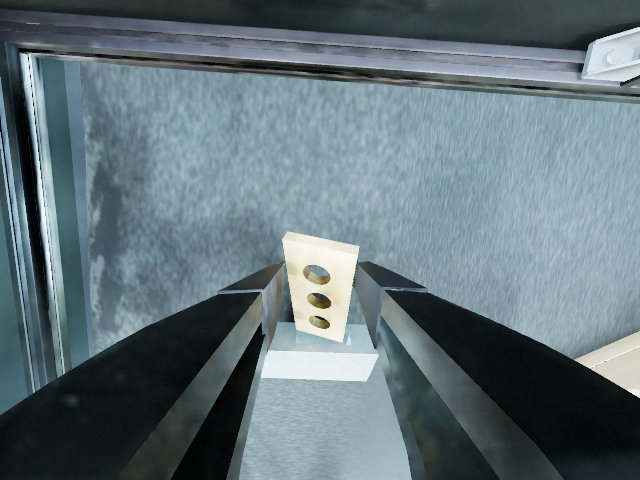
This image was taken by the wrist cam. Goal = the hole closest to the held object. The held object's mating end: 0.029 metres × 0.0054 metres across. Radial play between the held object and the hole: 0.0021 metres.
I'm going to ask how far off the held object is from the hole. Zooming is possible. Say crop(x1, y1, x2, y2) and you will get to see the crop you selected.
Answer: crop(250, 220, 400, 370)
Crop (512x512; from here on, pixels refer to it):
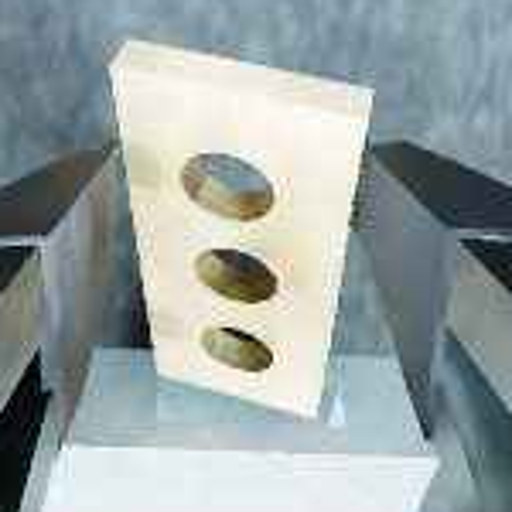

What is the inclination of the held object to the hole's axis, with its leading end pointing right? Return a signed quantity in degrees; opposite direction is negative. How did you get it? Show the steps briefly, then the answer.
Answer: Leading end at [238, 382]
50 mm back along its center line: [240, 195]
If it were straight, that would be at [240, 206]
The difference has a component of 0.5 px left
At about 7.6 px/mm, that's 0.5 / 7.6 = 0.1 mm
Its tail end leans asin(0.1 / 50) = 0° that way
Answer: 0

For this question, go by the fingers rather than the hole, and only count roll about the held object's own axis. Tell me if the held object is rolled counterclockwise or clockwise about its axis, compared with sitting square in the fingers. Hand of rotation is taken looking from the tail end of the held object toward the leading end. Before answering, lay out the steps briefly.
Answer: Across its leading end, its midline runs from [162, 361] to [318, 404]
Square in the fingers, that would run from [157, 382] to [319, 382]
So it's rolled about 16° clockwise
Answer: clockwise

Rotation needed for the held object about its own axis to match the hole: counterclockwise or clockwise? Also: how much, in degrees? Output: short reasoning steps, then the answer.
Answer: Across its leading end, its midline runs from [162, 361] to [318, 404]
Matched to the hole, that would run from [158, 380] to [319, 385]
So it's rolled about 14° clockwise
Answer: counterclockwise, 14°

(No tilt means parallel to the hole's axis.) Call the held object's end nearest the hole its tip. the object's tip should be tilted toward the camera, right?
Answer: no

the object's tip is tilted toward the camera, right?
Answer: yes
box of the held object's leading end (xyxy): [157, 347, 321, 420]
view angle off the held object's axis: 27°
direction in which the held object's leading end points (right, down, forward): [0.00, 0.76, 0.65]
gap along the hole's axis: 5.1 mm
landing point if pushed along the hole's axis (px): [238, 395]
